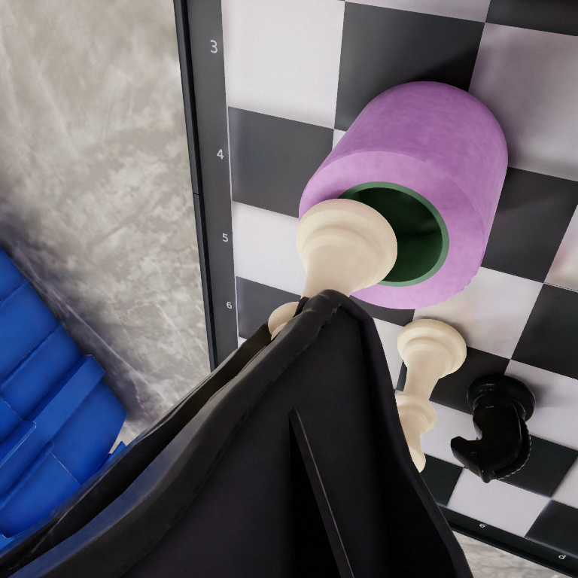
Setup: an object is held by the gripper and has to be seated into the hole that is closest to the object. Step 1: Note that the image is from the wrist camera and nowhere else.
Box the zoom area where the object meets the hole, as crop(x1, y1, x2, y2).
crop(170, 60, 480, 370)
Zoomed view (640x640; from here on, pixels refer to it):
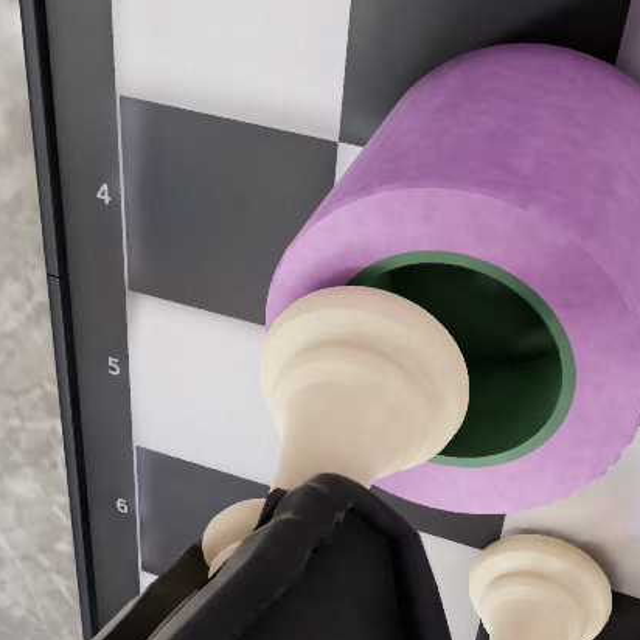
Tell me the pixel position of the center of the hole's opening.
(445, 365)
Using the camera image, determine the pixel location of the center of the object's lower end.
(366, 370)
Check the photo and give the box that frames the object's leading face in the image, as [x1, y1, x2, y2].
[267, 282, 470, 450]
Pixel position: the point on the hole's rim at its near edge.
(494, 278)
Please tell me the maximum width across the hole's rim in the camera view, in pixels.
233
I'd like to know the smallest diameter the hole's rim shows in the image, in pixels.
186
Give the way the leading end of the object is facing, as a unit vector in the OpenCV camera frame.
[0.33, -0.66, 0.68]
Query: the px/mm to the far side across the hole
6.9
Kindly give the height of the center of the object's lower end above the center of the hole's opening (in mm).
2
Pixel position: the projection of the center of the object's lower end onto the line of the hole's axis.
(441, 373)
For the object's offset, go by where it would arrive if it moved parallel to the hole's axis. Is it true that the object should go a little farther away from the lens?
No
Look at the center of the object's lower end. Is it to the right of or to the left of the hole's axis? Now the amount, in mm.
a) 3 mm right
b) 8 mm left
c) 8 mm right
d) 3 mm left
b
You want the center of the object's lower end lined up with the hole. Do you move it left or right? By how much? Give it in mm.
8 mm right
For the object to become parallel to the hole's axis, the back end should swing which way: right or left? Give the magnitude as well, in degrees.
4° left
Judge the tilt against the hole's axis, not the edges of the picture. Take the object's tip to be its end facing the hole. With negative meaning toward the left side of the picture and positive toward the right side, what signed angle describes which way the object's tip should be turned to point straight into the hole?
+4°
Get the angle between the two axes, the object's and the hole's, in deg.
5
